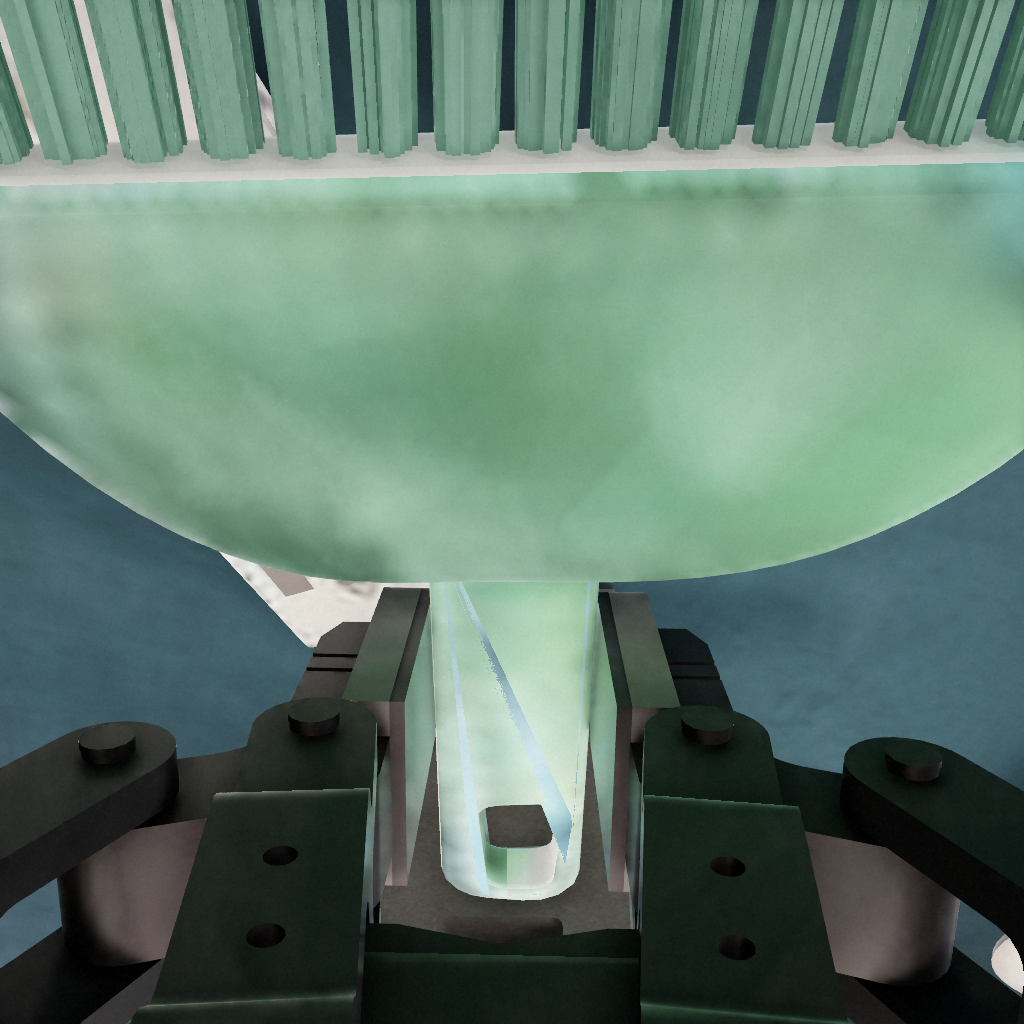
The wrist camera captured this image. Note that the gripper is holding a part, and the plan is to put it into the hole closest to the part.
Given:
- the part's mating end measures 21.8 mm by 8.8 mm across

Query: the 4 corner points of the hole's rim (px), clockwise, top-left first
(435, 916), (562, 917), (563, 971), (431, 969)
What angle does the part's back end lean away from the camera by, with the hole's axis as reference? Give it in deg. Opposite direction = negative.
3
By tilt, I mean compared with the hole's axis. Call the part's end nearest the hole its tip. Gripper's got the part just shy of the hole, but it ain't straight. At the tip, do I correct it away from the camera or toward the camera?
Away
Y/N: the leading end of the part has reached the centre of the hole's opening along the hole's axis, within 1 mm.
no
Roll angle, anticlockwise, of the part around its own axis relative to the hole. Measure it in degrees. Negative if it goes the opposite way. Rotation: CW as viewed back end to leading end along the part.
1
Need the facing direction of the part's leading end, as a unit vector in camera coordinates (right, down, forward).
[-0.01, 0.75, 0.66]
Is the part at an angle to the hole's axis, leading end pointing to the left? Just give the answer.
yes
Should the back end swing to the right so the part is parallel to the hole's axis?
no
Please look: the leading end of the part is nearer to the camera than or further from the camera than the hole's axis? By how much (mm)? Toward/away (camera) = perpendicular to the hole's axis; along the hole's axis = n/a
further, 1 mm
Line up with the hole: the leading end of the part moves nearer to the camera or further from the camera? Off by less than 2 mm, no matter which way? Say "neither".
neither
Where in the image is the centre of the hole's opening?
(498, 943)
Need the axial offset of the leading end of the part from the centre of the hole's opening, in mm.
20 mm
